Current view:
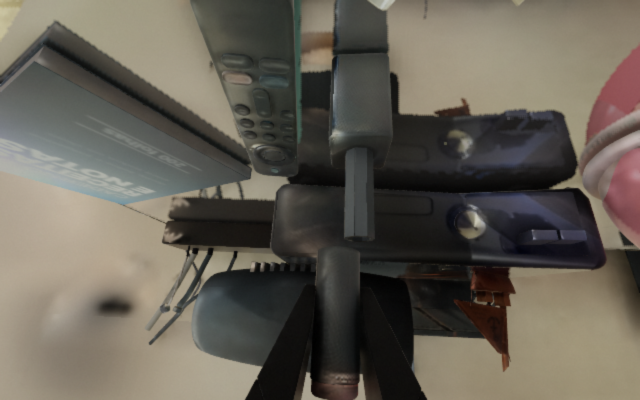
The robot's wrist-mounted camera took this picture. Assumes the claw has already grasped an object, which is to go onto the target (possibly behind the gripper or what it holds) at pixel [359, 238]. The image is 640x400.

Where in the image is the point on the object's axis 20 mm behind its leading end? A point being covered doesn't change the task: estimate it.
[336, 305]

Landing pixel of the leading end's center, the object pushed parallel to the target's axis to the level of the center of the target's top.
[338, 237]

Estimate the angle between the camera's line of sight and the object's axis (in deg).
73

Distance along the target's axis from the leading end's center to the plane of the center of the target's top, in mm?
6.4 mm

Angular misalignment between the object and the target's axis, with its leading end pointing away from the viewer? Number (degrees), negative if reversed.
9

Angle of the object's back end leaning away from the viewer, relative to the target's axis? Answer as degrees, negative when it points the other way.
-9

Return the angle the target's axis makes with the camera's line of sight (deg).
79

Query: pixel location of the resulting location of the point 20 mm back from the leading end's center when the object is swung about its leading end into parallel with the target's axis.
[337, 306]

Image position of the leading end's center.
[338, 253]
